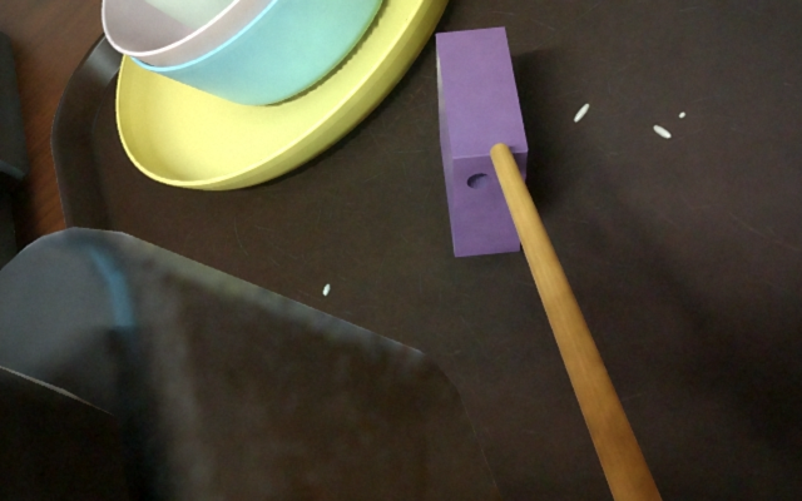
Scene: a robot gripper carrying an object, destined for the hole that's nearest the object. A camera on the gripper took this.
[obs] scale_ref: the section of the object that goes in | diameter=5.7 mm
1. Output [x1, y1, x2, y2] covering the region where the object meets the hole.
[400, 60, 600, 260]
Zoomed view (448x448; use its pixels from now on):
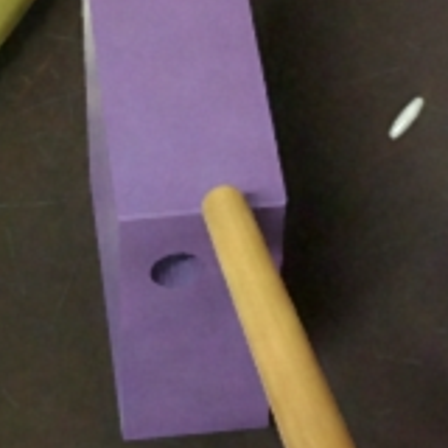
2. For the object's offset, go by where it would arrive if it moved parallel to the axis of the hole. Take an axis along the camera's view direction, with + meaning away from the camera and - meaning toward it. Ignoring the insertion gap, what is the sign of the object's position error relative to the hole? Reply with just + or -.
-
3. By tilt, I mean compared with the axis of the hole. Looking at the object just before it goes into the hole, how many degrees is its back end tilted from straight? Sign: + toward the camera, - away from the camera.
+15°
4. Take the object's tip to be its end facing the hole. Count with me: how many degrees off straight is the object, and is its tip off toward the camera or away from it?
15 degrees, away from the camera.
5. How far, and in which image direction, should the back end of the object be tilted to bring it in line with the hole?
7° to the left
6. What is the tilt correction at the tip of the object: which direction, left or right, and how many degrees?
Right, 7°
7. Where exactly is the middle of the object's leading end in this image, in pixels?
[221, 200]
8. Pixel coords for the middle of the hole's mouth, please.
[177, 270]
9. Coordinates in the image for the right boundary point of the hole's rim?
[205, 265]
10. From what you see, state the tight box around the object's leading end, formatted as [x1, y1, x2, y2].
[199, 181, 244, 219]
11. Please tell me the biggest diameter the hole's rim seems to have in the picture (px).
56 px
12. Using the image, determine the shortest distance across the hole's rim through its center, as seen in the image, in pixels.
34 px
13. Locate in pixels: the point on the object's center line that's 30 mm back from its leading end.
[286, 364]
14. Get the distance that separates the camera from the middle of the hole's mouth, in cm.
25.3 cm
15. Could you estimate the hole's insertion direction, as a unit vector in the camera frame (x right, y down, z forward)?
[-0.07, -0.83, 0.55]
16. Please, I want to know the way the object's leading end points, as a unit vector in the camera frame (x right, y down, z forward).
[-0.14, -0.64, 0.76]
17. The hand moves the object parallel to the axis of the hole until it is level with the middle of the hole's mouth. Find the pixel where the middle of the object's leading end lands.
[220, 191]
